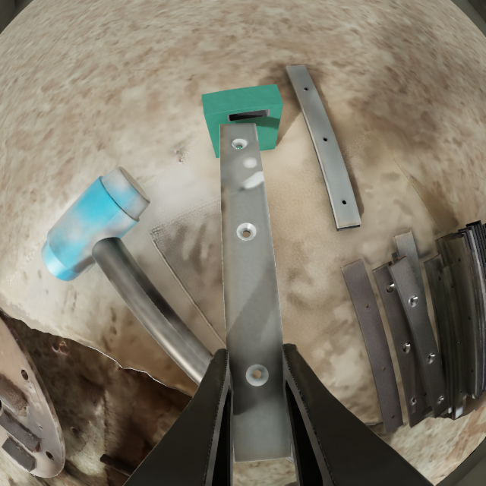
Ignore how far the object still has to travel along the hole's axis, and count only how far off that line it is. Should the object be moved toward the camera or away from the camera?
away from the camera
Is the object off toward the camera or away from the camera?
toward the camera
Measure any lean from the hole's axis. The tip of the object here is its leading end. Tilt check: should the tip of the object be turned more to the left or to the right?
left
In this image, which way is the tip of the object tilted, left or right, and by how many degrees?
Right, 3.6 degrees
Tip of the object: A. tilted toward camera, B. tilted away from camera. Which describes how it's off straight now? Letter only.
B
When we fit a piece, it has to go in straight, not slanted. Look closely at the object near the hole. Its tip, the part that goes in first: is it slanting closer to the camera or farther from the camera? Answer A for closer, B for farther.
B
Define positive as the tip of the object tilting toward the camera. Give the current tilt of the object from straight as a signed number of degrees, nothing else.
-16.9
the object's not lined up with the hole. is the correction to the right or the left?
to the right
